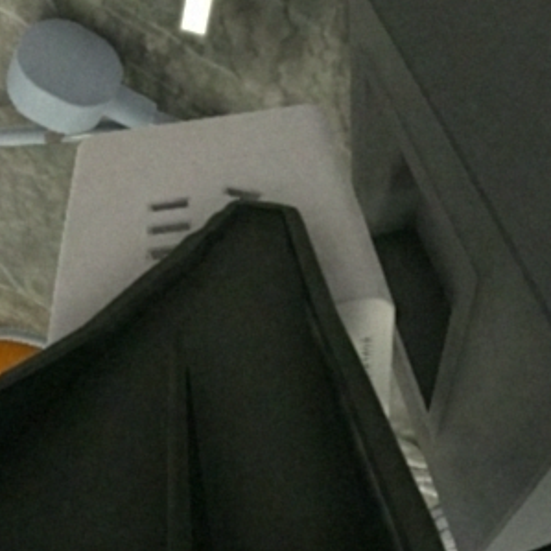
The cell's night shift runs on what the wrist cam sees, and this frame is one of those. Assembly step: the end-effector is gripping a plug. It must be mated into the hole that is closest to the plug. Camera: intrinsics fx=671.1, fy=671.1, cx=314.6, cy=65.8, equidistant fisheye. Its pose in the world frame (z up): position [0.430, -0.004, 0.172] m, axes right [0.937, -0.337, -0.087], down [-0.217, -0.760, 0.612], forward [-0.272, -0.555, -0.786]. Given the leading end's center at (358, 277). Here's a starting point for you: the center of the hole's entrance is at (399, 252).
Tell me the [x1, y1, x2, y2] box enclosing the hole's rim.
[363, 75, 459, 414]
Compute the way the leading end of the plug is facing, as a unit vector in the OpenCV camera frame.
[0.98, -0.14, 0.12]
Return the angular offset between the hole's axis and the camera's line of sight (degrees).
77°
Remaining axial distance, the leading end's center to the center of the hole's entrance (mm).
11.8 mm
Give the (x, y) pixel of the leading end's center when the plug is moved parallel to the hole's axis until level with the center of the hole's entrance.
(409, 266)
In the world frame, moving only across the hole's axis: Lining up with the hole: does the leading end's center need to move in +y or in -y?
-y
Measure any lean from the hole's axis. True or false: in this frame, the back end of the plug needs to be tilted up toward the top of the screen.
False
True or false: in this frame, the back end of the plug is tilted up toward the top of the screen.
True
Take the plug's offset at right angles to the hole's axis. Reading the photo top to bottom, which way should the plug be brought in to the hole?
Toward the top
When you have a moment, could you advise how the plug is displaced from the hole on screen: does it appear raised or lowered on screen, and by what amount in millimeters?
Lowered, 3.8 mm
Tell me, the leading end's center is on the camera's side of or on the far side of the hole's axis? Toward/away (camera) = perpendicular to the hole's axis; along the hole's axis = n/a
camera's side
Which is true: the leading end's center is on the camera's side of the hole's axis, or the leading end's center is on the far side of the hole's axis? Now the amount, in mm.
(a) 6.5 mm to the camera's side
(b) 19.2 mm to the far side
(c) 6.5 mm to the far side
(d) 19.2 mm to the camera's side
a
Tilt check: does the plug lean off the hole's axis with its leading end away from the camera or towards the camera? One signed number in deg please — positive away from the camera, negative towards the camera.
-1
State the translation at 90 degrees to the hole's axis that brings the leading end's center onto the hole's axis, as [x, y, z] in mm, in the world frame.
[-3.0, -2.5, -6.4]
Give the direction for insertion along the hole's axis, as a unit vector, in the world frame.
[0.91, -0.29, -0.31]
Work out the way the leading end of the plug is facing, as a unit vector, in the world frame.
[0.92, -0.29, -0.27]
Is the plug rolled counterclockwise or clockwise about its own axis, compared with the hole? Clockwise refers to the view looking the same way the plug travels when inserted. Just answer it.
counterclockwise
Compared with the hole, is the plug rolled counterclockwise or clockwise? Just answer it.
counterclockwise
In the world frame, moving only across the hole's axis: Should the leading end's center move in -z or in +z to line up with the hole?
-z
